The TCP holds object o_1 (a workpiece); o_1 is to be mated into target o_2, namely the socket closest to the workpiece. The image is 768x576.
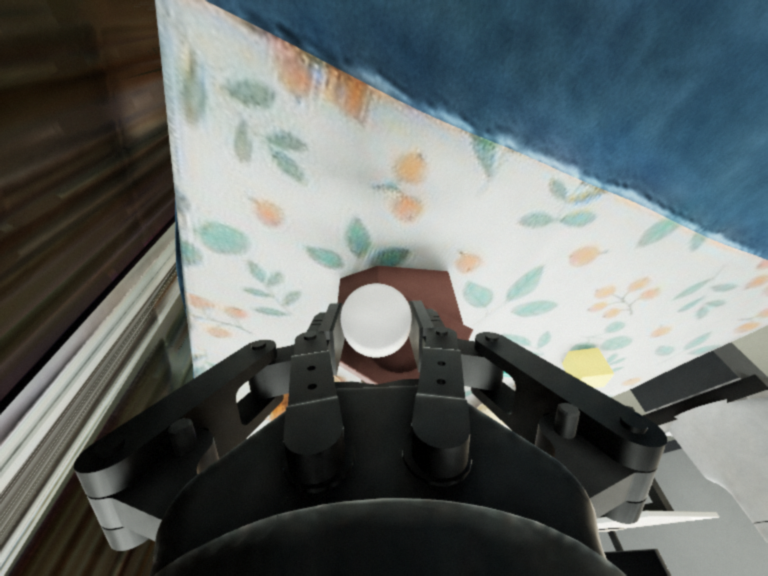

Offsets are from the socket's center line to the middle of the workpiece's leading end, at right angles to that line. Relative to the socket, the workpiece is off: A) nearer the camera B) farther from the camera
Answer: A
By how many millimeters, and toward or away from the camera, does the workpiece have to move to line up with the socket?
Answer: 1.2 mm away from the camera.
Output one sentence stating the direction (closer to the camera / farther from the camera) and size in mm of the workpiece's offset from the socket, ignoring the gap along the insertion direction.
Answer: The workpiece is 1.2 mm closer to the camera.
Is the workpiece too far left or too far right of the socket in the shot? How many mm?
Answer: Left, 13.0 mm
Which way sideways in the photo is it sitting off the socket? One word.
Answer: left
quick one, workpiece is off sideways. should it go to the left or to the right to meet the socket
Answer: to the right
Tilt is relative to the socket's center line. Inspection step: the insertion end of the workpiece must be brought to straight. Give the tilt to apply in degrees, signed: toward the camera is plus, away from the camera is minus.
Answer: 9°
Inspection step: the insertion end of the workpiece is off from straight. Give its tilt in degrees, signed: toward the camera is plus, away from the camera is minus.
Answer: -9°
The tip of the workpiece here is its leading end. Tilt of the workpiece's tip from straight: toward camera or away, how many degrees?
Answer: Away, 9°
